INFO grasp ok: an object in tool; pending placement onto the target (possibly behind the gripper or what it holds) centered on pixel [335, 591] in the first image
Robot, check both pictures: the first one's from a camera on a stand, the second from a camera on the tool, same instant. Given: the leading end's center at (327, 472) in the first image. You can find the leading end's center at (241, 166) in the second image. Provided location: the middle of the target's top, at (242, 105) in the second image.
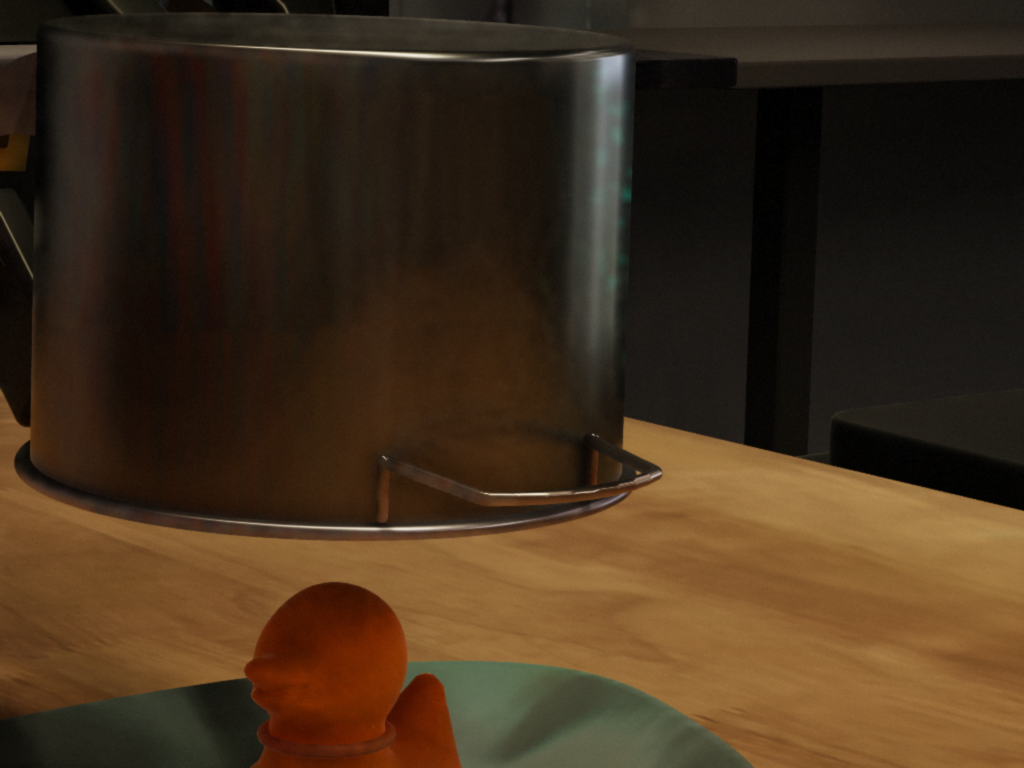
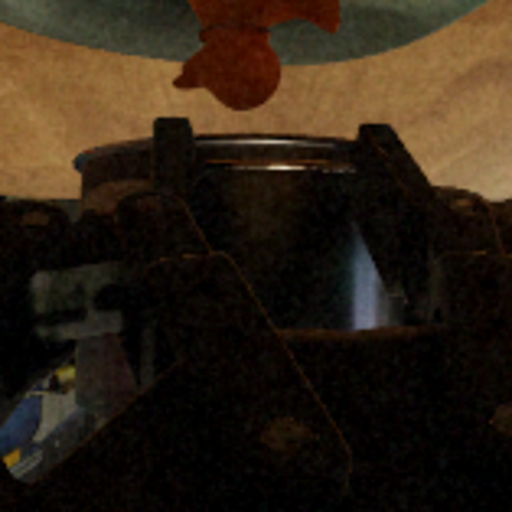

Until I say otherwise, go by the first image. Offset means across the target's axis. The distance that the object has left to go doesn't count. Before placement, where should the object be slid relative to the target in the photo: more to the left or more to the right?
It should be slid more to the right.
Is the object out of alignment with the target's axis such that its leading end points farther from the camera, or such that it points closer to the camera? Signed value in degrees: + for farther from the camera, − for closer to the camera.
0
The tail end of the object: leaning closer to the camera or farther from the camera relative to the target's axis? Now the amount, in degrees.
0°
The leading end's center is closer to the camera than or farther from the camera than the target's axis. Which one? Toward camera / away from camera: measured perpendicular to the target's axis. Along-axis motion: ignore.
farther
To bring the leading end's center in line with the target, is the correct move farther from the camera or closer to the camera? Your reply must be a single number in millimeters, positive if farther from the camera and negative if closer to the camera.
-1.9
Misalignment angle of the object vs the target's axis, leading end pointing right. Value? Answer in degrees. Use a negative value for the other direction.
-1
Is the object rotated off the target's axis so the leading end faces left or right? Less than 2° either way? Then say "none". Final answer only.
none
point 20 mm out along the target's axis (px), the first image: (337, 464)
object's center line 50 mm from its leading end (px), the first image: (335, 150)
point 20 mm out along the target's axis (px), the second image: (241, 172)
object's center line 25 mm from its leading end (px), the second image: (241, 253)
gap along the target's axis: 18.5 mm
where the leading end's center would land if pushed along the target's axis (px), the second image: (242, 103)
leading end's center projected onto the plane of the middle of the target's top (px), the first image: (325, 588)
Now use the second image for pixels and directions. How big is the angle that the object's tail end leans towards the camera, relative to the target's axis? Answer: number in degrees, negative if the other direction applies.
-1
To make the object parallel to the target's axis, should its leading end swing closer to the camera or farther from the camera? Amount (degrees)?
farther, 1°
